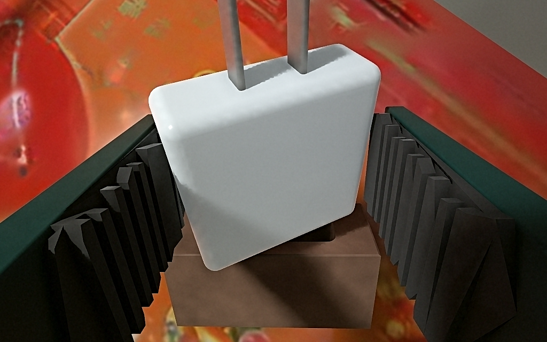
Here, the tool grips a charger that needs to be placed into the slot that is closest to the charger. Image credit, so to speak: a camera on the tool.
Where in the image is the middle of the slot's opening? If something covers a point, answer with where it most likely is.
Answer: (266, 225)
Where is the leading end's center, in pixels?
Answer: (275, 223)
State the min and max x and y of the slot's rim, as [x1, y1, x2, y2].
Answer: [193, 210, 336, 241]
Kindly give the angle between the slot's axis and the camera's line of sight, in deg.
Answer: 54°
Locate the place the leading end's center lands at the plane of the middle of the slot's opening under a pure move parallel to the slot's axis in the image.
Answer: (276, 252)
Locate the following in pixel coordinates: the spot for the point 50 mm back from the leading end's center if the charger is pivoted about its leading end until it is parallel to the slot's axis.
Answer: (268, 34)
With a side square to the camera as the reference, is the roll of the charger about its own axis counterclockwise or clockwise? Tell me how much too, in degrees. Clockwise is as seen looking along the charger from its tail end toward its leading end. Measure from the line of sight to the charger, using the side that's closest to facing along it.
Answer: counterclockwise, 23°
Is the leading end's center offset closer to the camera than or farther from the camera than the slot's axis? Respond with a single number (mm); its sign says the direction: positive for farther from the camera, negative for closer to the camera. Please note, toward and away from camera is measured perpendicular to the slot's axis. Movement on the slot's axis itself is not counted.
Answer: -14.0
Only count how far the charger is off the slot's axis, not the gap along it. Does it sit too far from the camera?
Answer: No.
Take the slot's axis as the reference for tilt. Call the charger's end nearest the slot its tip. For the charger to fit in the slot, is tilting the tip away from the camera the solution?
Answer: No
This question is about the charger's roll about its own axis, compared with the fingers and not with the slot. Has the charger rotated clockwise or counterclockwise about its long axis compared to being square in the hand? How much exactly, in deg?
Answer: counterclockwise, 25°
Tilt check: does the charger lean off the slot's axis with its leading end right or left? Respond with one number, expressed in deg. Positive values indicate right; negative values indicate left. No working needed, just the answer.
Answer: 1
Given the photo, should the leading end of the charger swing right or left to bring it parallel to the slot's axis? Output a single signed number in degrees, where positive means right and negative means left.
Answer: -1
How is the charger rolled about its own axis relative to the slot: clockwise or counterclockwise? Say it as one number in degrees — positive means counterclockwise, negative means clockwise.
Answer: 27
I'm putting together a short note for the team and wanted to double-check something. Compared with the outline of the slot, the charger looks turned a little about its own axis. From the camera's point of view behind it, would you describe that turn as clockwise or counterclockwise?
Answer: Counterclockwise
